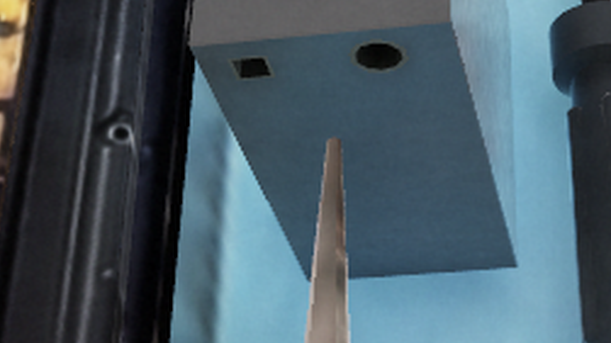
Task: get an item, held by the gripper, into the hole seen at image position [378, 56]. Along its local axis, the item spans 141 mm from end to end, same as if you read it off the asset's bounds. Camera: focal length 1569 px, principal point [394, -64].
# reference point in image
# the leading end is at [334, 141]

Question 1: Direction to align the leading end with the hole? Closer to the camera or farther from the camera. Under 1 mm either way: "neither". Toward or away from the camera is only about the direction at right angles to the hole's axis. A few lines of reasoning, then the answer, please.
Leading end at [334, 141], hole at [378, 56]
Gap along the axis ≈ 12.5 mm
Pushed straight in, it lands at [337, 68]
Its miss has a component of 13.5 px farther from the camera
Scale that way ≈ 3.84 px/mm
Offset = 13.5 / 3.84 = 3.5 mm
Final answer: closer

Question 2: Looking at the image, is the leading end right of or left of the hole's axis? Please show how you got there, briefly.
Leading end at [334, 141], hole at [378, 56]
Gap along the axis ≈ 12.5 mm
Pushed straight in, it lands at [337, 68]
Its miss has a component of 40.1 px left
Scale that way ≈ 6.84 px/mm
Offset = 40.1 / 6.84 = 5.9 mm
Final answer: left

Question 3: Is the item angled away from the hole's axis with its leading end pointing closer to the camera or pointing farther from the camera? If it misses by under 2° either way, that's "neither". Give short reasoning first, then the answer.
Leading end at [334, 141]
20 mm back along its center line: [330, 253]
If it were straight, that would be at [328, 270]
The difference has a component of 14.5 px closer to the camera
At about 3.47 px/mm, that's 14.5 / 3.47 = 4.2 mm
Its rear end leans asin(4.2 / 20) = 12° that way, so its leading end points farther from the camera
Final answer: farther

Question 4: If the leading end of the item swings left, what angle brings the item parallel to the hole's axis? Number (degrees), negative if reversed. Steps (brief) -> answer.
Leading end at [334, 141]
20 mm back along its center line: [330, 253]
If it were straight, that would be at [328, 270]
The difference has a component of 1.7 px right
At about 7.51 px/mm, that's 1.7 / 7.51 = 0.2 mm
Its rear end leans asin(0.2 / 20) = 1° that way, so its leading end points left
Final answer: -1

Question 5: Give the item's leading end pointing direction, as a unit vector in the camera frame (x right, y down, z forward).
[0.00, -0.63, 0.77]

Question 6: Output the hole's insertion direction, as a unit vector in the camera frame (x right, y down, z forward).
[0.02, -0.78, 0.62]
